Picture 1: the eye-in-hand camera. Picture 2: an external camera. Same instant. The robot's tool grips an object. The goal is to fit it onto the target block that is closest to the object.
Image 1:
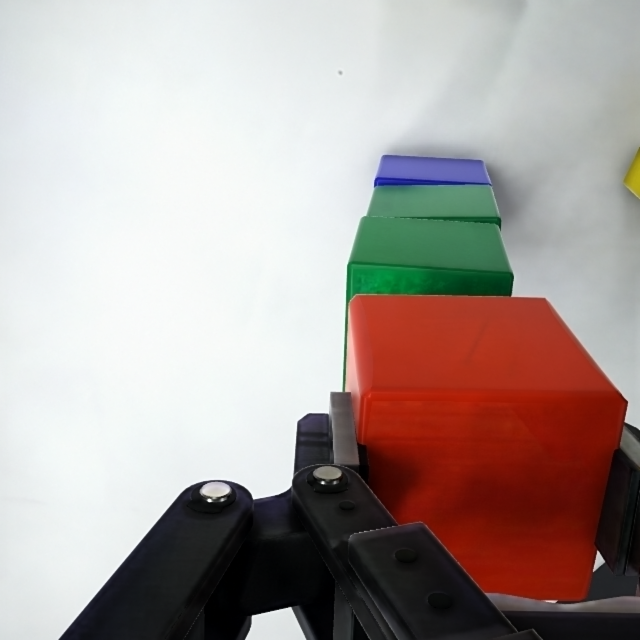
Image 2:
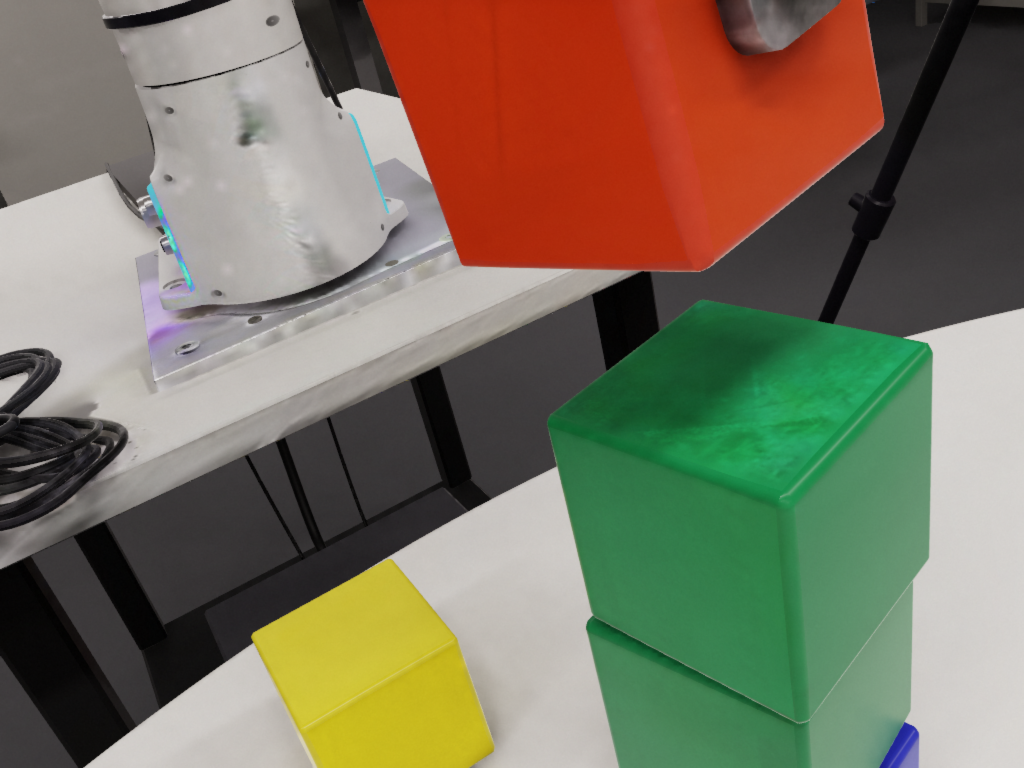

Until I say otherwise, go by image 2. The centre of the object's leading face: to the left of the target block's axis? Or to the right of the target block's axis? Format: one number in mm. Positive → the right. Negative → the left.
-7
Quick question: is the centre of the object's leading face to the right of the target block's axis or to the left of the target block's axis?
Left
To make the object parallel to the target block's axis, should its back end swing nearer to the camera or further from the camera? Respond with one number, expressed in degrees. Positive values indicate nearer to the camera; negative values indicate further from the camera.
4
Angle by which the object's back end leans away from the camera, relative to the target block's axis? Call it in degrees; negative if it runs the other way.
4
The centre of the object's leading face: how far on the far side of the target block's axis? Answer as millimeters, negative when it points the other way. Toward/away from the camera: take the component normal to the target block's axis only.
-3
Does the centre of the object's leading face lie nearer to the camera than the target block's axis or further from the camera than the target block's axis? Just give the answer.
Nearer
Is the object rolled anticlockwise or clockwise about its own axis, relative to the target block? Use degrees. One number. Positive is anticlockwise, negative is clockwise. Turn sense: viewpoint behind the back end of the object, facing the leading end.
0
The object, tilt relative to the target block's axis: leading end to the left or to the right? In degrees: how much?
Right, 7°
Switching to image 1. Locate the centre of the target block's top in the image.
(423, 343)
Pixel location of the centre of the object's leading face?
(441, 383)
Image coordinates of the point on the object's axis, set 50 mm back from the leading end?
(482, 503)
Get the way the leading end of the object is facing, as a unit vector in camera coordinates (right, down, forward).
[-0.01, -0.39, 0.92]
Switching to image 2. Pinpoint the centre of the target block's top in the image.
(734, 379)
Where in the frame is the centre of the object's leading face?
(666, 201)
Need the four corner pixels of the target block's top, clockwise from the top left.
(540, 417), (699, 294), (936, 340), (785, 502)
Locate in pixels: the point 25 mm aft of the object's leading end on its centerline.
(622, 40)
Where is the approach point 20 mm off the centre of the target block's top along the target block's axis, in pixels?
(723, 277)
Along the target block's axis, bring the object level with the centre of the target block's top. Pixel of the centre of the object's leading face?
(693, 393)
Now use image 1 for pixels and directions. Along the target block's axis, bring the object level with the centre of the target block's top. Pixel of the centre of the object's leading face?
(439, 325)
